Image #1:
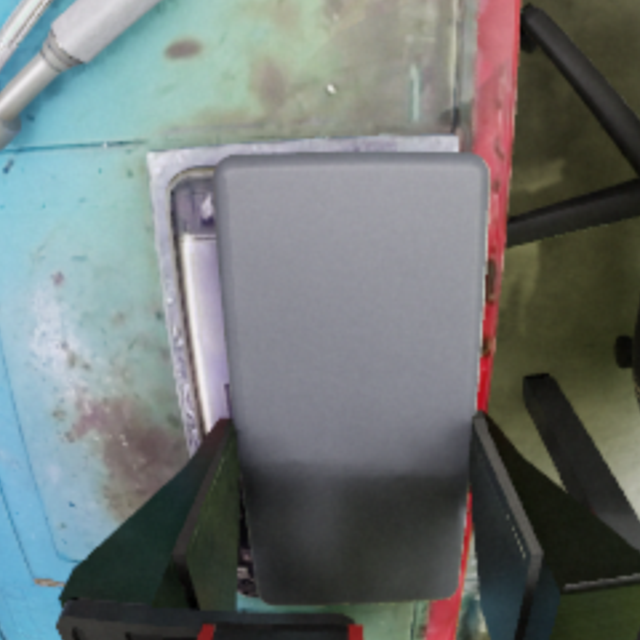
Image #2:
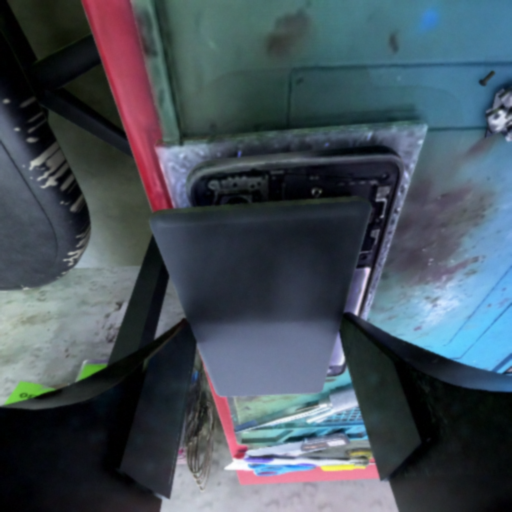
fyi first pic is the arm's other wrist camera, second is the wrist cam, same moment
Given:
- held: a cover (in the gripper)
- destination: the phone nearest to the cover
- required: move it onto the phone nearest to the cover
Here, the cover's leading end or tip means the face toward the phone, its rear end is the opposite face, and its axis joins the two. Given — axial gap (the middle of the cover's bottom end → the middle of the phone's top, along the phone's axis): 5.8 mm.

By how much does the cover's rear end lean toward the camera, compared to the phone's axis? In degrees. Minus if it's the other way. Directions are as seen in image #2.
-1

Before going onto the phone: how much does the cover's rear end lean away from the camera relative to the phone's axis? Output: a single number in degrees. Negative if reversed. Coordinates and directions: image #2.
1

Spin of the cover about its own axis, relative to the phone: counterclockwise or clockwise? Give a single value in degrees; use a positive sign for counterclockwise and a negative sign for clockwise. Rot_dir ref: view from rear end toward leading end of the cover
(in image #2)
-1

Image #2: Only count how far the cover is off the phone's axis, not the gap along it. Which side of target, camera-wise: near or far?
Near.

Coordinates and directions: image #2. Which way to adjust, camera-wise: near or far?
Far.

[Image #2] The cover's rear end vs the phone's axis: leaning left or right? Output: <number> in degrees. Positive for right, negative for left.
-1

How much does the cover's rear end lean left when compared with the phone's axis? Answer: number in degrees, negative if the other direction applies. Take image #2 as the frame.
1

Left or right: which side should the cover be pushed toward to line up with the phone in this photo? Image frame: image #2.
right

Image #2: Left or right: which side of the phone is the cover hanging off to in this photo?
left

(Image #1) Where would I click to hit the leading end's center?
(355, 420)

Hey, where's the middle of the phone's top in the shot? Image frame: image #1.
(303, 381)

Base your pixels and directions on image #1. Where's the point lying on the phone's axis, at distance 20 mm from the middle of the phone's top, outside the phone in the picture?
(298, 415)

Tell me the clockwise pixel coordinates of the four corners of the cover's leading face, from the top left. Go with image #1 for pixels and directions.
(211, 155), (490, 152), (457, 597), (259, 602)

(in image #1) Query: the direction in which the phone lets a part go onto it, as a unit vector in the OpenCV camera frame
[-0.03, -0.37, 0.93]

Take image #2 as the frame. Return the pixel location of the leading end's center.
(265, 331)

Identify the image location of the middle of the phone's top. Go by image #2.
(293, 331)

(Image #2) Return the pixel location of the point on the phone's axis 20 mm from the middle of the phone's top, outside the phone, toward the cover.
(299, 367)

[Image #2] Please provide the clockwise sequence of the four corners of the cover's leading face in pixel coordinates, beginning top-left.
(142, 207), (375, 194), (322, 389), (216, 393)

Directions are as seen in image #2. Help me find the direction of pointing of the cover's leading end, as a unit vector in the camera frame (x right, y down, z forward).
[-0.02, -0.71, 0.71]

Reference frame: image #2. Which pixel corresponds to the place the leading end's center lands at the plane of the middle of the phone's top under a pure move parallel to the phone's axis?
(264, 322)

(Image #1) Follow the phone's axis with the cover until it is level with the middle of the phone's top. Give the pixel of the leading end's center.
(355, 410)
